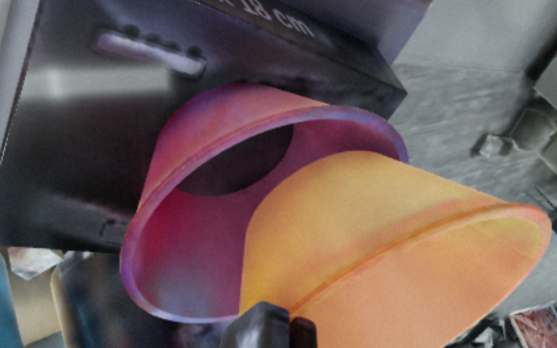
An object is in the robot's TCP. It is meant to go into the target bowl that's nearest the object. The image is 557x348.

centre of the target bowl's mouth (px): (275, 233)
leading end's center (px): (319, 209)
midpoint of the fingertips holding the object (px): (269, 324)
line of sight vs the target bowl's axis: 57 deg
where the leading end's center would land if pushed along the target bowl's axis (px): (318, 207)
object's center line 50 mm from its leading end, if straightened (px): (385, 313)

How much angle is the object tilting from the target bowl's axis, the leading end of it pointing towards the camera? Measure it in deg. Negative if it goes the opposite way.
1

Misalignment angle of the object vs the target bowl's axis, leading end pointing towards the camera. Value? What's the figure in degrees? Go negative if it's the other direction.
1

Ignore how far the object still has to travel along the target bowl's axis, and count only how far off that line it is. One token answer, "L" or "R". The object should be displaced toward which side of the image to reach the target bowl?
L

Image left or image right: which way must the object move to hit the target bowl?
Image left

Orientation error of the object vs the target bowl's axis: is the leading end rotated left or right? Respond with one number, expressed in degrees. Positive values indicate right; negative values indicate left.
0

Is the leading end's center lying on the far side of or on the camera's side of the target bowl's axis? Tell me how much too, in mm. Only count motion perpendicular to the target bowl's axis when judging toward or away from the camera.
camera's side, 1.1 mm
